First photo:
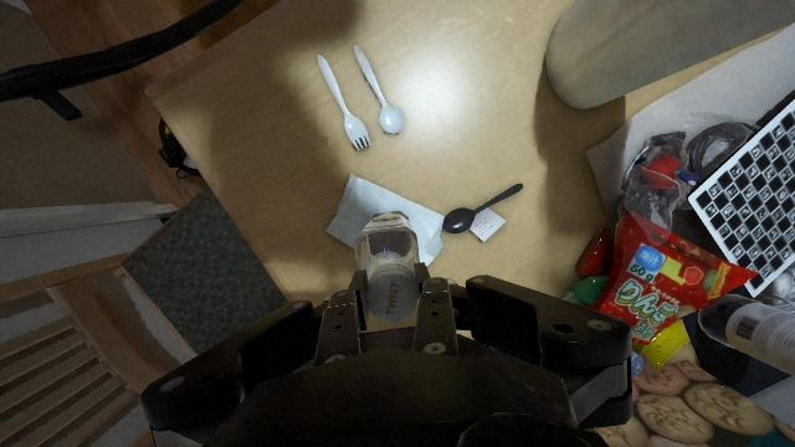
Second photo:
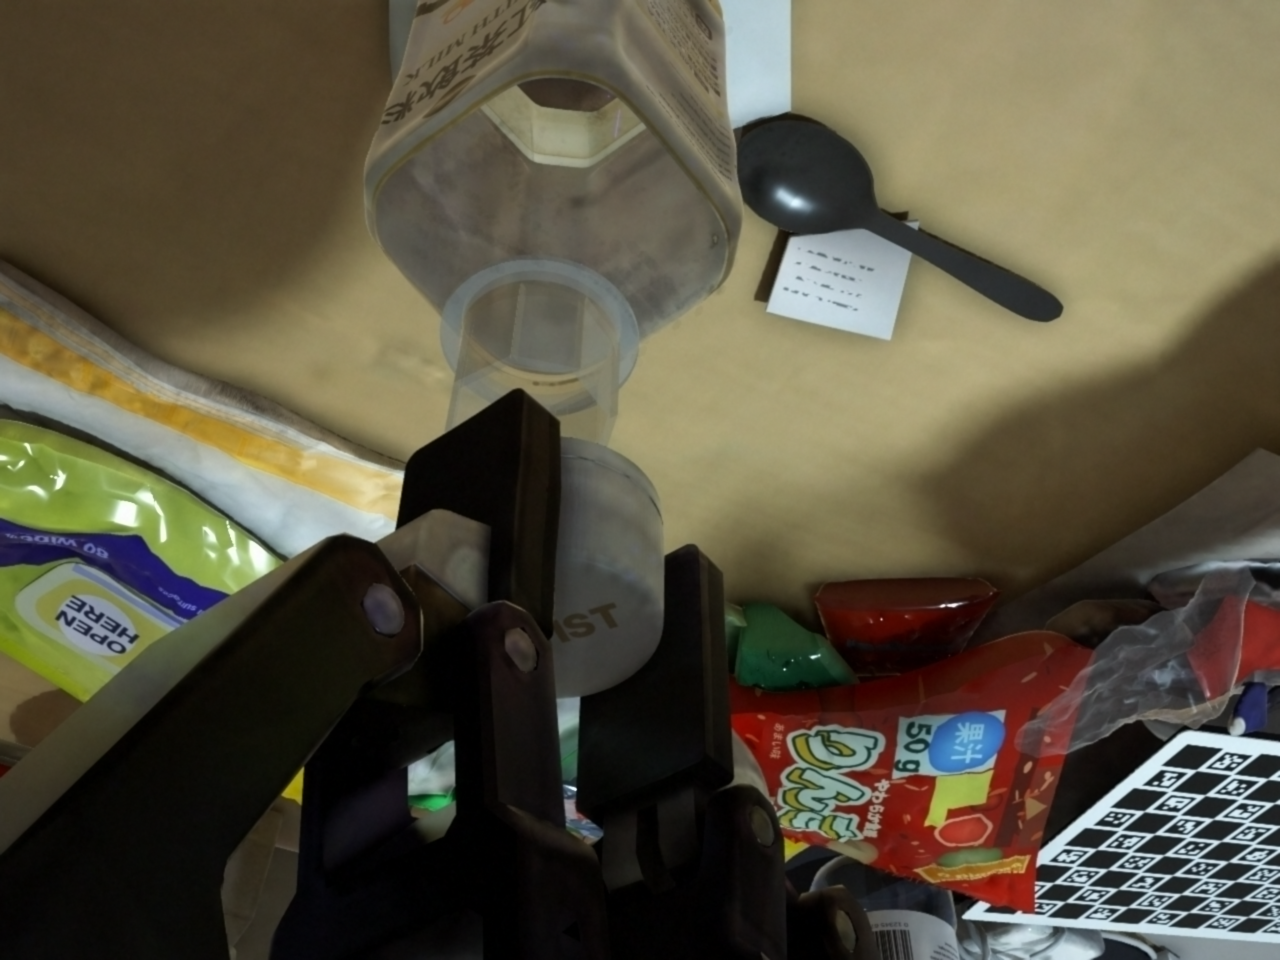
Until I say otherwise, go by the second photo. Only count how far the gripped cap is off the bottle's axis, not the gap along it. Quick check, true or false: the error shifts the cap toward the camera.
False
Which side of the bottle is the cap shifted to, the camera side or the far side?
The far side, 2.7 mm.
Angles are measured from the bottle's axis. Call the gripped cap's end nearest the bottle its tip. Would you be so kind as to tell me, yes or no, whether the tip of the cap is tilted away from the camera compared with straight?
Yes
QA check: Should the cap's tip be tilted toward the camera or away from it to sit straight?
The tip should be tilted 3° toward the camera.
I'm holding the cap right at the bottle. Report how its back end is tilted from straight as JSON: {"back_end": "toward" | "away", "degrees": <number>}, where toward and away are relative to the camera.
{"back_end": "toward", "degrees": 3}
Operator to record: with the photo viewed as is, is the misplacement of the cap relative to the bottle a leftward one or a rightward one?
Rightward
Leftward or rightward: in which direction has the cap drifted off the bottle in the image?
Rightward
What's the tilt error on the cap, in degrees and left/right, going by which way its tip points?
3° left
